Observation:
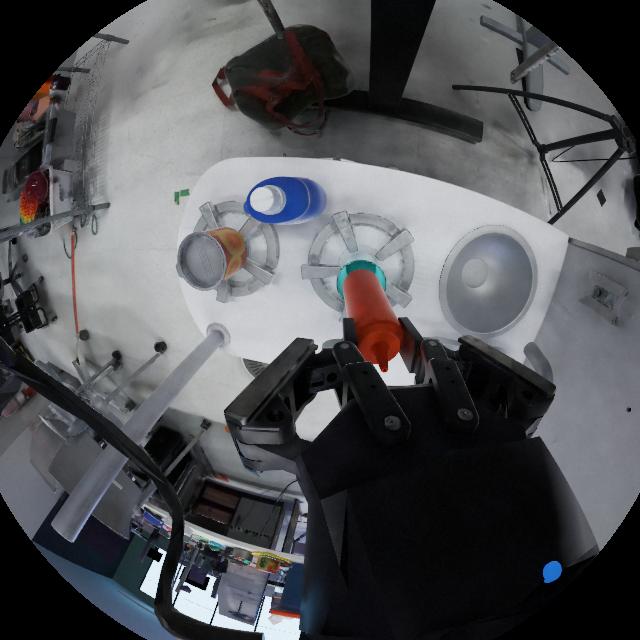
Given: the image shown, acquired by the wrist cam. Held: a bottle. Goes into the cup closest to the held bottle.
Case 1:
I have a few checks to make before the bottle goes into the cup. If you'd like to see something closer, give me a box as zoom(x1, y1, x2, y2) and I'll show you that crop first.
zoom(270, 220, 440, 390)
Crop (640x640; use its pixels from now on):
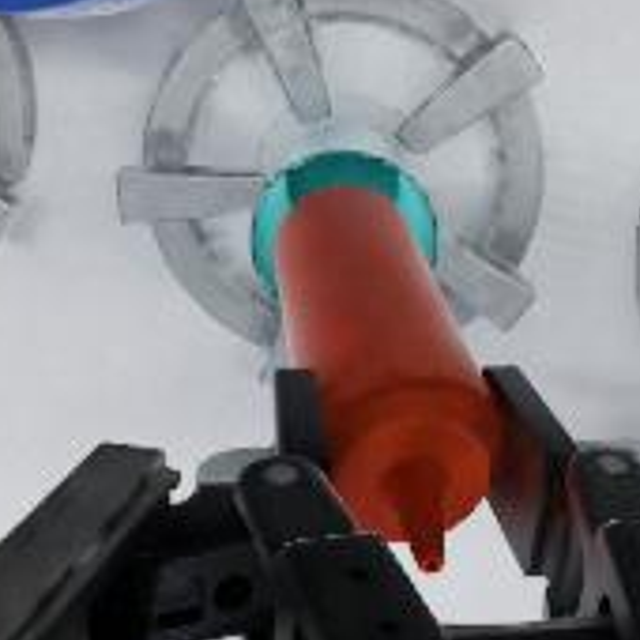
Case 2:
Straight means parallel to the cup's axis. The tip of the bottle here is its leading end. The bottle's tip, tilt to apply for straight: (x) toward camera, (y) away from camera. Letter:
y
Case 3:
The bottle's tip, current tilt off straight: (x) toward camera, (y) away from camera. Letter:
x
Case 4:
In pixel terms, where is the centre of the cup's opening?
(344, 243)
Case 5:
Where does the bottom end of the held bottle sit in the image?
(343, 250)
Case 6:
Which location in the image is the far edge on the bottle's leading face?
(343, 312)
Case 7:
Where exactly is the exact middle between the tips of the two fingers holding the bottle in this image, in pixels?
(393, 414)
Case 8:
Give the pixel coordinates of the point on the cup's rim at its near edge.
(341, 153)
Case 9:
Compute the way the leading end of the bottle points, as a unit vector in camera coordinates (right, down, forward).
[0.01, -0.53, 0.85]
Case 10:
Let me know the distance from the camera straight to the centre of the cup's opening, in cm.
23.7 cm
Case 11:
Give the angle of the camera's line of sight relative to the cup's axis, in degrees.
17°
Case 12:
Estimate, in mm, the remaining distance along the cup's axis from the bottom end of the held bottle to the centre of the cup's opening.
Can't tell exactly from this far: roughly 0 to 21 mm. A closer look would settle it.
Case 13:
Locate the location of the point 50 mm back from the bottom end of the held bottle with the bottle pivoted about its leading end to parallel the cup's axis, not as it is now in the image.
(344, 328)
